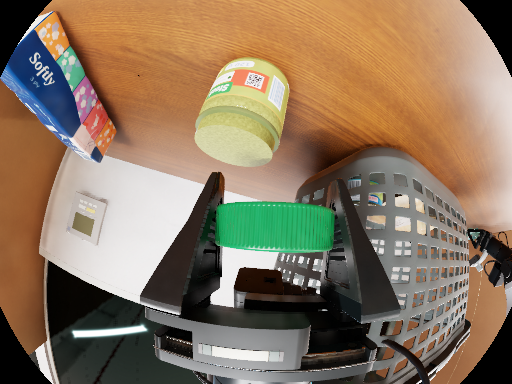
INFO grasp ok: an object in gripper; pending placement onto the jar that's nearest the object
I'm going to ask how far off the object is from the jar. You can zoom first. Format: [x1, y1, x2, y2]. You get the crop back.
[190, 30, 490, 330]
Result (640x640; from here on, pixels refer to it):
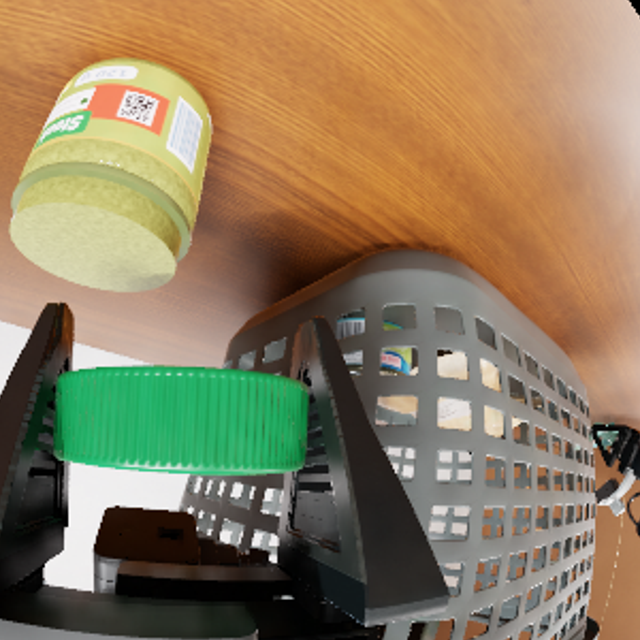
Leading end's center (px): (182, 388)
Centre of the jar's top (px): (90, 254)
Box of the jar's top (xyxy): [8, 203, 175, 292]
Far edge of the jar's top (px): (91, 288)
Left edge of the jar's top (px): (9, 238)
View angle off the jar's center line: 63°
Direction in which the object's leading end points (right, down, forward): [0.06, -0.97, 0.22]
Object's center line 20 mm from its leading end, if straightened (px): (167, 462)
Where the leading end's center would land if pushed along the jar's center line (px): (206, 251)

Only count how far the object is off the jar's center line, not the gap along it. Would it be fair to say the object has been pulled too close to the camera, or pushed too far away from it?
pulled

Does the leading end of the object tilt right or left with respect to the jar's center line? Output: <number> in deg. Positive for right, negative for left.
-9

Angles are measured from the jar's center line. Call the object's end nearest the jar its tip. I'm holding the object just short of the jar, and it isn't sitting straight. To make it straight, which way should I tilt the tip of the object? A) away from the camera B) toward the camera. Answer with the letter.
A
